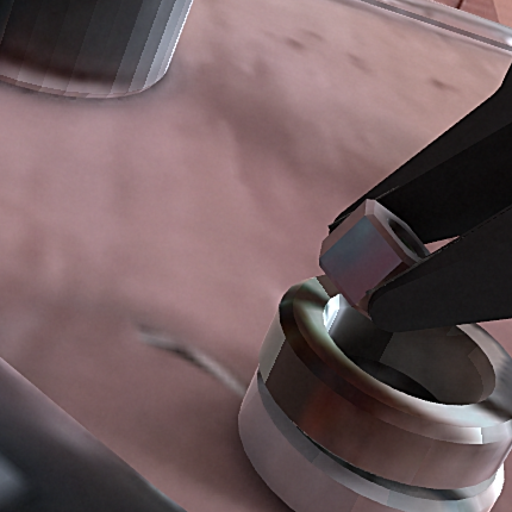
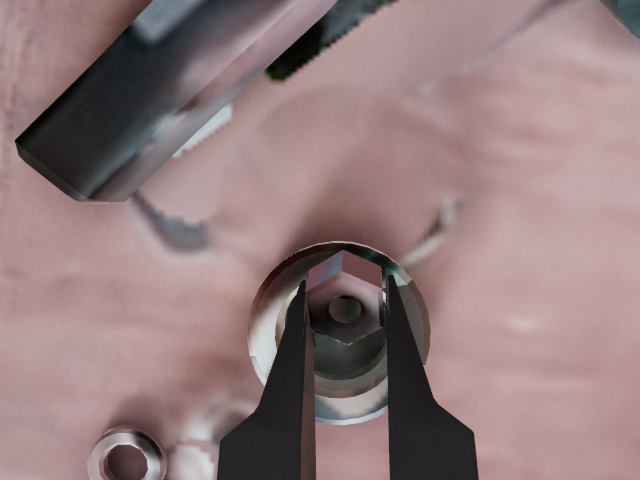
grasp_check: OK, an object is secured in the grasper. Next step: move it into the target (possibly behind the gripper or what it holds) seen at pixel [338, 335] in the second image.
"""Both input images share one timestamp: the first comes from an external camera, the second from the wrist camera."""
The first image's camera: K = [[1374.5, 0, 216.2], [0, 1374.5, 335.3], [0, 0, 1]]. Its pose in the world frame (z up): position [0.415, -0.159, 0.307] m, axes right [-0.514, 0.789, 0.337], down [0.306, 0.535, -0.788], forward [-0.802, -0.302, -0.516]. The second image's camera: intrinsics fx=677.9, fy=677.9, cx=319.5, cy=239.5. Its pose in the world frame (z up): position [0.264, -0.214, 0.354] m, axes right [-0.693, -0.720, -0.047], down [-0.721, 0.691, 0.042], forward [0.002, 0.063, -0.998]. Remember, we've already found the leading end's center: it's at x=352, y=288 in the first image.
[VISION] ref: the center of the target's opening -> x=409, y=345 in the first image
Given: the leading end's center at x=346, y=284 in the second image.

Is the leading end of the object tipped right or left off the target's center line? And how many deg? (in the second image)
right, 1.1°

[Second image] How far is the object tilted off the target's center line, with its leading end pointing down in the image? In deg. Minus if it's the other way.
-23.7

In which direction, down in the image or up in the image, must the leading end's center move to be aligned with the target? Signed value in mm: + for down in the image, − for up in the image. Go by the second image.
11

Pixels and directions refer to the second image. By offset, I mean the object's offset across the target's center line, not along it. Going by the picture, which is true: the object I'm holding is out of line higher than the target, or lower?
higher
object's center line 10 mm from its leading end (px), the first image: x=406, y=238
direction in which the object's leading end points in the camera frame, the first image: [-0.68, 0.65, 0.34]
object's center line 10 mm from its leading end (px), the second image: x=344, y=311
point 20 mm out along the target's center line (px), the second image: x=336, y=356
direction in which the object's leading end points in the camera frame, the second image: [0.06, -0.44, 0.90]
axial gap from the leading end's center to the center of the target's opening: 6 mm
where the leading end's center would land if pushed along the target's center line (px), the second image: x=346, y=280
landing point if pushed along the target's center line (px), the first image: x=334, y=326

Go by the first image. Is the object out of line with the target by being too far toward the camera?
Yes

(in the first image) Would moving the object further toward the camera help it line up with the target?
No
